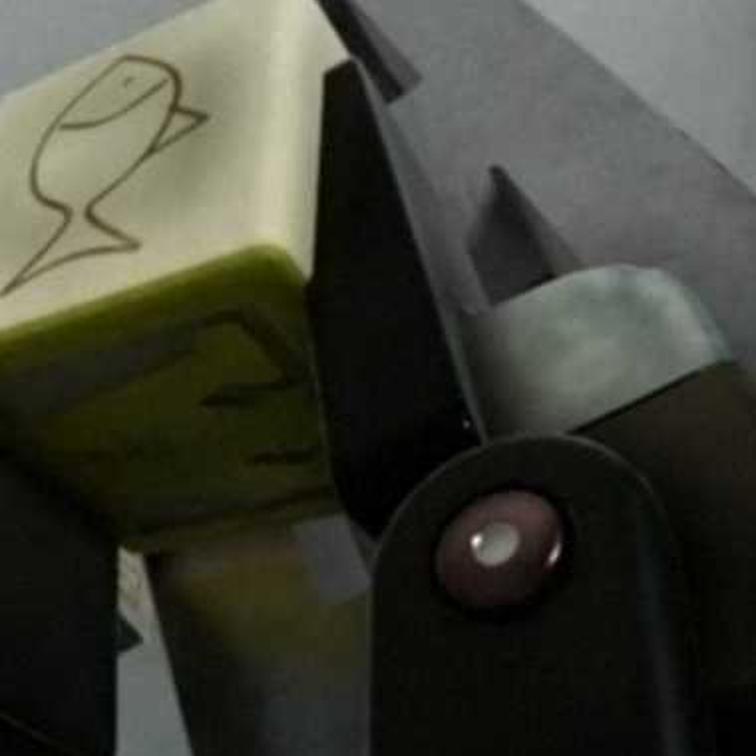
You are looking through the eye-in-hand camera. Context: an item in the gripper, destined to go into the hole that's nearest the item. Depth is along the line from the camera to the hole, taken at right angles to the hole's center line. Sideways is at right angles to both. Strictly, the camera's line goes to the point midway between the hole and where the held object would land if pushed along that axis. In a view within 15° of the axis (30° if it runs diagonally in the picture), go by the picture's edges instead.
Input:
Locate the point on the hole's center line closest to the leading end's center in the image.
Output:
[416, 352]
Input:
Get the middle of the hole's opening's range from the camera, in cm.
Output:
8.6 cm
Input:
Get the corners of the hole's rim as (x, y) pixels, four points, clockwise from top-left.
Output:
[224, 339], [497, 162], [685, 387], [323, 612]
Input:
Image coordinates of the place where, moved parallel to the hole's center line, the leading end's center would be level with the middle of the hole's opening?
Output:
[305, 391]
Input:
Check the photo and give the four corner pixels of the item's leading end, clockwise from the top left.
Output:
[172, 295], [441, 207], [468, 494], [130, 560]
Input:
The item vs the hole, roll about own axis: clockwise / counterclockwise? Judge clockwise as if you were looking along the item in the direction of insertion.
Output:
clockwise
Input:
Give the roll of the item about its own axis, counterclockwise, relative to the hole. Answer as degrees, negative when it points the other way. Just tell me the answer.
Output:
-21
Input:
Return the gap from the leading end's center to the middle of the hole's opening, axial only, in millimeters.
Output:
2
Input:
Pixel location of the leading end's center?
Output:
[295, 380]
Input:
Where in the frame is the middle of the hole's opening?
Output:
[425, 365]
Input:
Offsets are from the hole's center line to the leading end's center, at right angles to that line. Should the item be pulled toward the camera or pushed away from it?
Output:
pulled
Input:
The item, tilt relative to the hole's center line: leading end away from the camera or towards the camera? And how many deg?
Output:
1° towards
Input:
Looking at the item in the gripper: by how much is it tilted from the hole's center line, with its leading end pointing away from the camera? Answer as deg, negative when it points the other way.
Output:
-1
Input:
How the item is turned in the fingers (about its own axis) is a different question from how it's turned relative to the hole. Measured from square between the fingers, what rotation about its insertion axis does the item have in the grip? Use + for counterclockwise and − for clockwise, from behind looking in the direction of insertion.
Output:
-11°
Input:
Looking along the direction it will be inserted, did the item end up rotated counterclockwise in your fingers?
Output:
No
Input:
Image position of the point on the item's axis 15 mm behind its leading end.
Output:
[208, 277]
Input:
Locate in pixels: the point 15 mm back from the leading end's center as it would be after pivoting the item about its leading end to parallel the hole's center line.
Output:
[206, 281]
